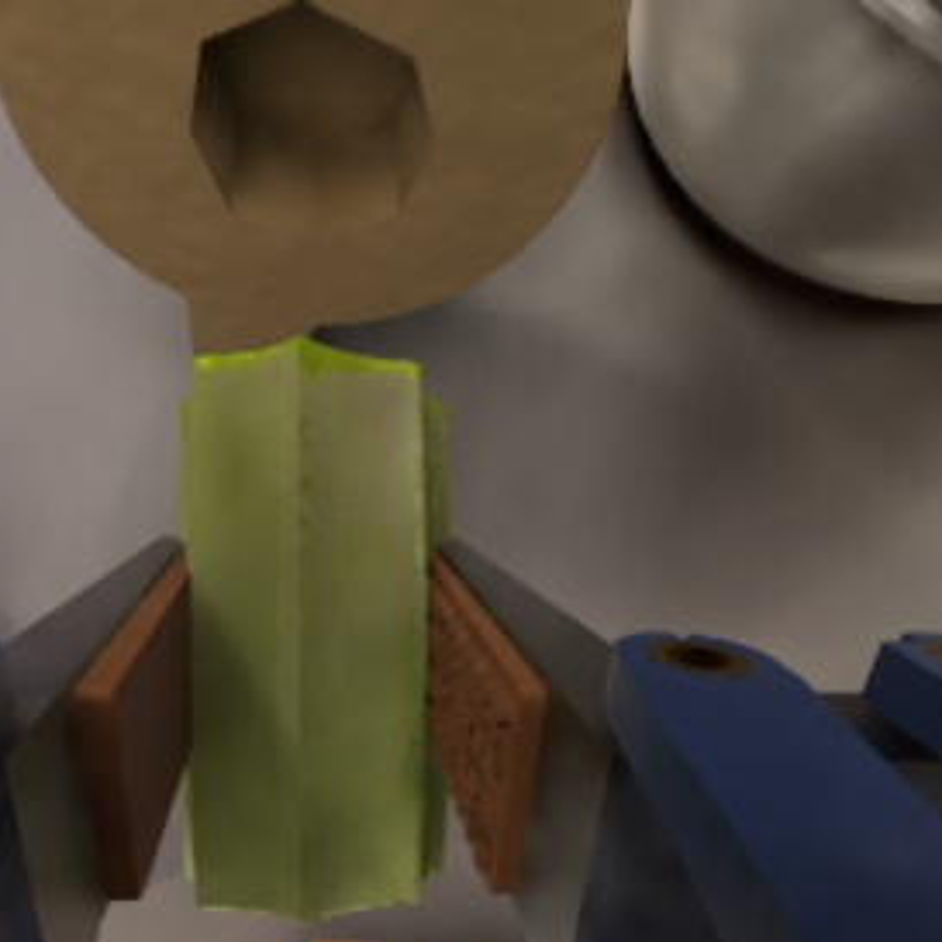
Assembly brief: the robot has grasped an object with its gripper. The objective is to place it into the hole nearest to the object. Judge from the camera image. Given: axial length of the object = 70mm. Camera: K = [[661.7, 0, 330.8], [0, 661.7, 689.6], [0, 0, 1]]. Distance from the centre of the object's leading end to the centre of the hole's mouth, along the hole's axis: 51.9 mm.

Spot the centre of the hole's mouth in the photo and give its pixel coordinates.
(308, 142)
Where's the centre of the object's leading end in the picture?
(307, 399)
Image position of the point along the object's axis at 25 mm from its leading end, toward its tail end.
(308, 571)
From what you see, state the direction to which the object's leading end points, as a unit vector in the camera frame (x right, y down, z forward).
[0.00, -1.00, -0.02]
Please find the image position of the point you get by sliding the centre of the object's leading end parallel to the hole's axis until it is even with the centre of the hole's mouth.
(313, 73)
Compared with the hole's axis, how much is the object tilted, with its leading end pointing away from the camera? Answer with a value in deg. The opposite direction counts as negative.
-6.2
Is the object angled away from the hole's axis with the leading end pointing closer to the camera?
Yes
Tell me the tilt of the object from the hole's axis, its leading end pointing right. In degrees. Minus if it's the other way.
-1.2
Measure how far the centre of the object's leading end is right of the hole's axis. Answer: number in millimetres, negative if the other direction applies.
1
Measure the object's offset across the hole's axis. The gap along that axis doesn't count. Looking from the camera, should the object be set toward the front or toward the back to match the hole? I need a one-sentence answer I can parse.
It should be set toward the back.
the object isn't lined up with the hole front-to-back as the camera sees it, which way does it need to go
back, away from the camera
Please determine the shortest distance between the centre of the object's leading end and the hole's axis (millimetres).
12
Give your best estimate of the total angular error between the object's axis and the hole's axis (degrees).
6.4
